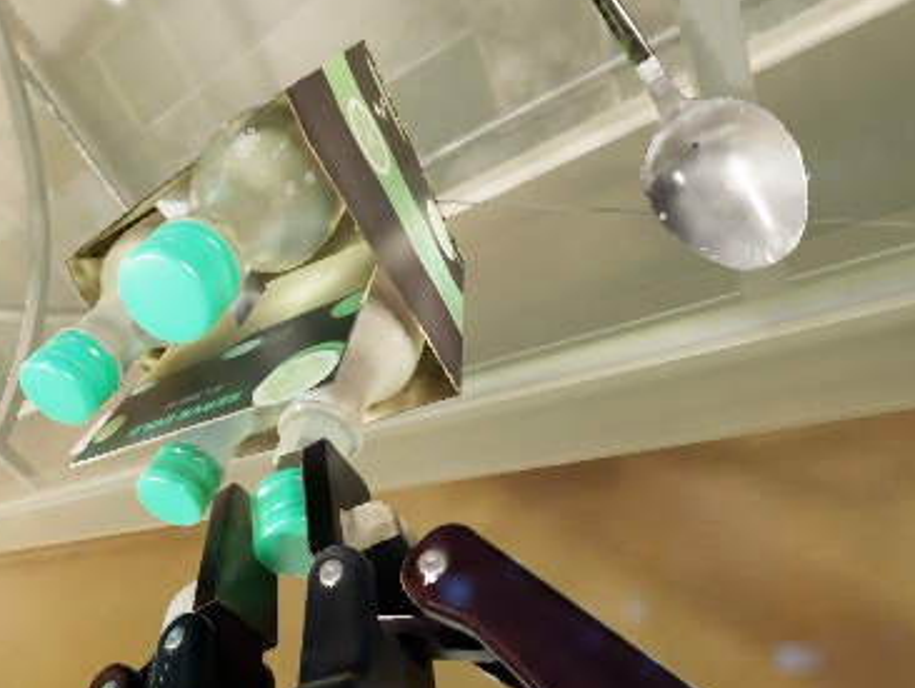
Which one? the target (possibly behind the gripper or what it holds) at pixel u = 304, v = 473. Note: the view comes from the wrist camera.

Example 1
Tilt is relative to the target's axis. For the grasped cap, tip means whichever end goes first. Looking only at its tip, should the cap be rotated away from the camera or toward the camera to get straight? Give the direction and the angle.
Toward the camera, 6°
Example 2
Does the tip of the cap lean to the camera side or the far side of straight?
It leans to the far side, by 6°.
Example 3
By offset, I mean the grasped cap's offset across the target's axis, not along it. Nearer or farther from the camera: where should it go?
nearer
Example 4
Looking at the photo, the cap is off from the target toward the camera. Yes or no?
No
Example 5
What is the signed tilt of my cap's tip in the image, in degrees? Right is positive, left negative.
-22°
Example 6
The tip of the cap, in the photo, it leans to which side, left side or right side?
left
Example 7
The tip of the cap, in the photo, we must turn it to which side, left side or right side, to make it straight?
right
